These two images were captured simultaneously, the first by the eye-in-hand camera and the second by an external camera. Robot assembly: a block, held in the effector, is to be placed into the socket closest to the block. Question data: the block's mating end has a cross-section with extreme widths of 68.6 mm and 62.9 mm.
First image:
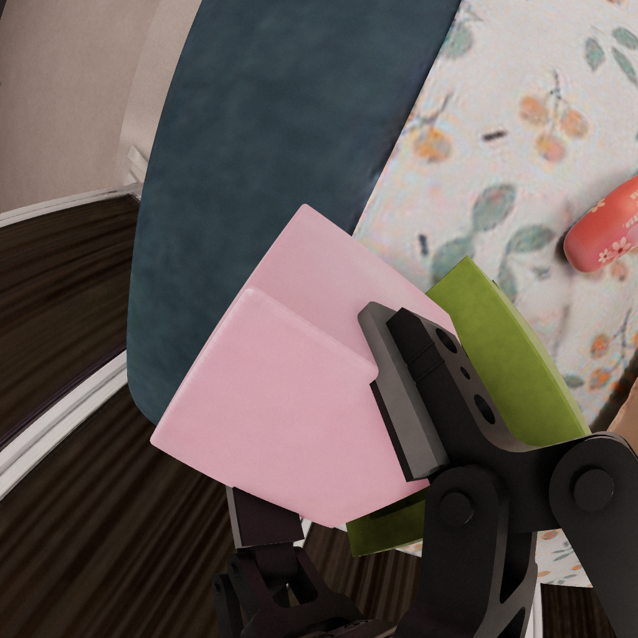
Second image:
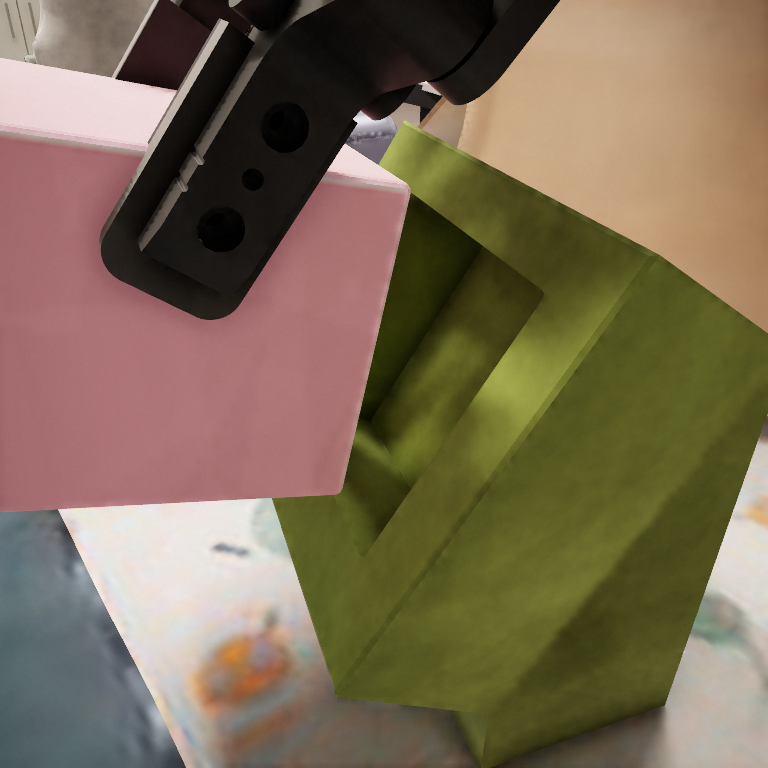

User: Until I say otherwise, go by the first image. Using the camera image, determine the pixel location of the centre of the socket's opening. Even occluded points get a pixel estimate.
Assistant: (411, 424)
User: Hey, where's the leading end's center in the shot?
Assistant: (396, 423)
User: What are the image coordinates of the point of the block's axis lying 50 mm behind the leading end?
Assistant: (277, 353)
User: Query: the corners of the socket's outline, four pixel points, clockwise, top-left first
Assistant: (342, 401), (447, 318), (515, 453), (370, 520)
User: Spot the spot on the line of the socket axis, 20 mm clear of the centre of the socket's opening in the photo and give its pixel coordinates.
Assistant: (381, 417)
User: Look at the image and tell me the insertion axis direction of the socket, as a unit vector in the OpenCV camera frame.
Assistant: [0.77, 0.35, 0.54]
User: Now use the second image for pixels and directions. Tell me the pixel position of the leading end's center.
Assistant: (317, 287)
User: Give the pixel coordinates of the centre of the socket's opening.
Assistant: (386, 352)
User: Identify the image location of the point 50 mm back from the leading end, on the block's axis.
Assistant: (68, 271)
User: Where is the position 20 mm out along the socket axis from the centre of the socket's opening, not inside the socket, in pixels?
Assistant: (313, 319)
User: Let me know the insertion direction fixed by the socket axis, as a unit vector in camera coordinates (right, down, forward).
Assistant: [0.79, 0.33, 0.52]
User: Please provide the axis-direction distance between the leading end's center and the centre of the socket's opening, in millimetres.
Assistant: 20 mm
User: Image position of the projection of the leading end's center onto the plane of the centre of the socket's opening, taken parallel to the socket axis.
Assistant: (390, 321)
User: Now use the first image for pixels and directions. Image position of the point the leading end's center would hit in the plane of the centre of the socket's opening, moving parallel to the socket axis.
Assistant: (426, 429)
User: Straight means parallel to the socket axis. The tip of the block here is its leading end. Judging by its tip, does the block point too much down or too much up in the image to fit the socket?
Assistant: down
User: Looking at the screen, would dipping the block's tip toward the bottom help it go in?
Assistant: No
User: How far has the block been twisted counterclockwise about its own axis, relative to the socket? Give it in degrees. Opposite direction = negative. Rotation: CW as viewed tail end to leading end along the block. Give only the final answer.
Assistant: 1
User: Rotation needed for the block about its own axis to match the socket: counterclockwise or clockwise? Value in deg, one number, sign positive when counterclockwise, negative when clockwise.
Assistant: -1
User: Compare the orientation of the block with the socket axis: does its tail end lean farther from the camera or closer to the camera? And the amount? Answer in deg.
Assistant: Farther, 15°
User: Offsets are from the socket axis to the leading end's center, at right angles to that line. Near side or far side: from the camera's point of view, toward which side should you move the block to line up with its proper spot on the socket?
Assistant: Far side
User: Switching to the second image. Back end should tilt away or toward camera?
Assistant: toward
